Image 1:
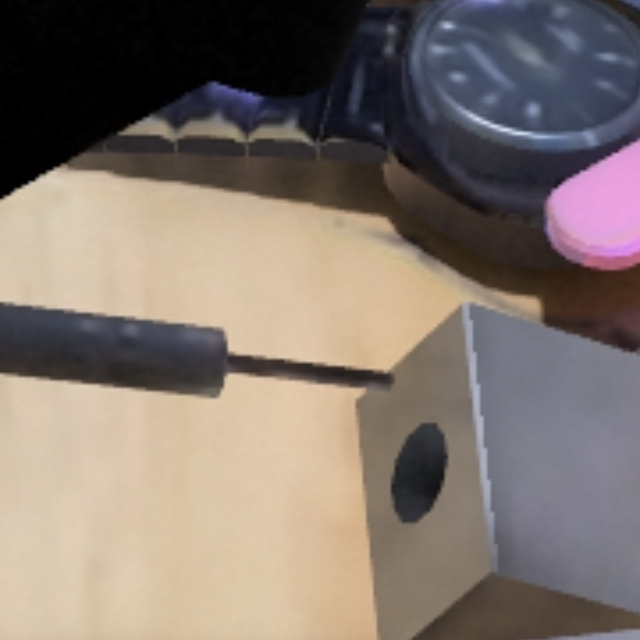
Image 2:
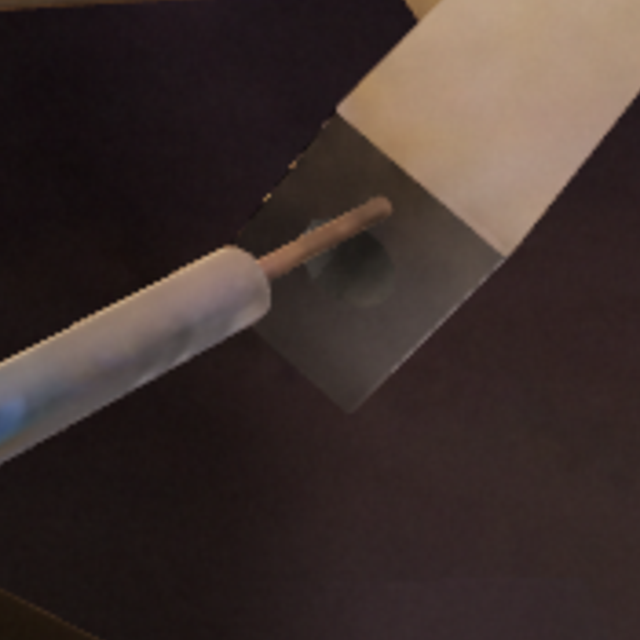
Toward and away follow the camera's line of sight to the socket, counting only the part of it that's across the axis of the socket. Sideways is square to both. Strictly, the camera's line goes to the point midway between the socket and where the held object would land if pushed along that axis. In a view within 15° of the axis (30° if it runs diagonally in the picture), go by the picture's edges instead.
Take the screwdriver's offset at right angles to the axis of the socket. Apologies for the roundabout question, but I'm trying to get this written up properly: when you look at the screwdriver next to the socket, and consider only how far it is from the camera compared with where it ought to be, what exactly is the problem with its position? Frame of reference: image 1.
It's too far from the camera

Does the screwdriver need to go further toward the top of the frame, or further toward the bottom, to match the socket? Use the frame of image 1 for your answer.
Further toward the bottom

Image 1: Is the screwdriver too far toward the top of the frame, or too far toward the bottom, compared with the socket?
Too far toward the top

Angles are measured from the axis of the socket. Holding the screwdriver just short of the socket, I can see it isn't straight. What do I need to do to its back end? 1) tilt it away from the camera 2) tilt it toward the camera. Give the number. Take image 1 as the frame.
2

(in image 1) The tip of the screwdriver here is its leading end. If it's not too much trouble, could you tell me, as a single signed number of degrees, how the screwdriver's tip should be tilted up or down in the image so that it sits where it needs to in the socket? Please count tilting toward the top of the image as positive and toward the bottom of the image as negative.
-9°
